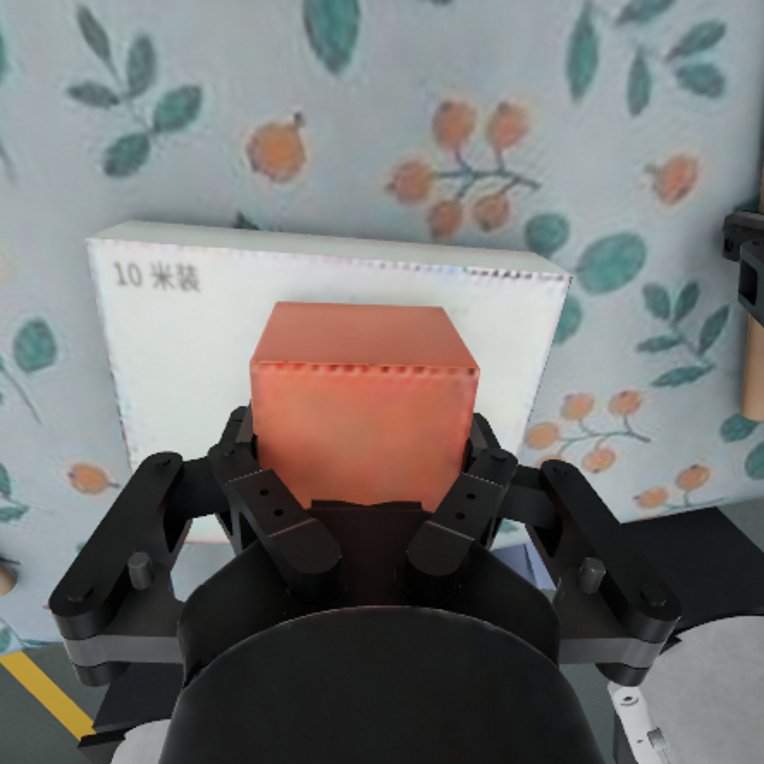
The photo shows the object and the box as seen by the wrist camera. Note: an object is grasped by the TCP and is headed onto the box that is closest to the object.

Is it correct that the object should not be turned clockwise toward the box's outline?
No
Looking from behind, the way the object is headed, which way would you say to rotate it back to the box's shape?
Clockwise.
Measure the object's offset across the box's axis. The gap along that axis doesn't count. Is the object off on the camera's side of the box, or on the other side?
the camera's side
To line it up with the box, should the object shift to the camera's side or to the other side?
the other side
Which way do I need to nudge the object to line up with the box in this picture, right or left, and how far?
Left, 15 mm
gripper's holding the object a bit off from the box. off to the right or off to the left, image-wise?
to the right
